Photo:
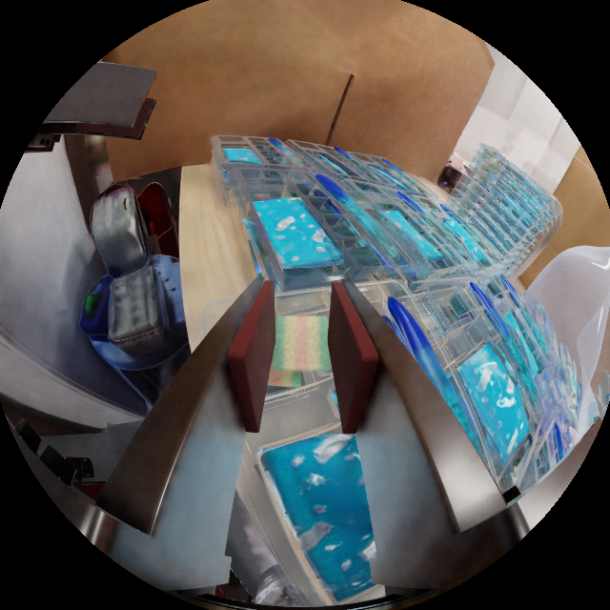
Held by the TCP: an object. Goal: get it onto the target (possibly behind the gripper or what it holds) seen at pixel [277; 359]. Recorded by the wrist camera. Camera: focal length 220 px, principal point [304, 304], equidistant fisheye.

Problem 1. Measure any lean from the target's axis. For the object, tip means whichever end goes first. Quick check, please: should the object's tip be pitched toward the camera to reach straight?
Yes
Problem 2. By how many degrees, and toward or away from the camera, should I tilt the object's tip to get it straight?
8 degrees, toward the camera.
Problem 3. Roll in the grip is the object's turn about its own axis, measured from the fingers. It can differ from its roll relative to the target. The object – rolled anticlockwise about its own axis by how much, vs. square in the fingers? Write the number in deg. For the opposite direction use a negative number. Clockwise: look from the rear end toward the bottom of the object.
1
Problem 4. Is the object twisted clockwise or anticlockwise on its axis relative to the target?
anticlockwise
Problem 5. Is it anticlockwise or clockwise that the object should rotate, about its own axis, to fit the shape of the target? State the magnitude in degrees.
2 degrees clockwise
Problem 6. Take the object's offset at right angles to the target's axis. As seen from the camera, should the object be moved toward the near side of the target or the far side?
near
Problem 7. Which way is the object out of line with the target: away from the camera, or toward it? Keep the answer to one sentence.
It is out of line away from the camera.
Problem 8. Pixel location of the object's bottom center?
[301, 343]
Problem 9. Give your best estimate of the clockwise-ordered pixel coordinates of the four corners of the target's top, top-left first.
[255, 332], [302, 339], [301, 387], [248, 381]
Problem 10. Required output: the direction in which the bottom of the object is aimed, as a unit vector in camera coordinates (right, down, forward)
[-0.04, 0.54, 0.84]
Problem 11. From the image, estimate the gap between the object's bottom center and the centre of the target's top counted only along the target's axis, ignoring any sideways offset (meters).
0.011
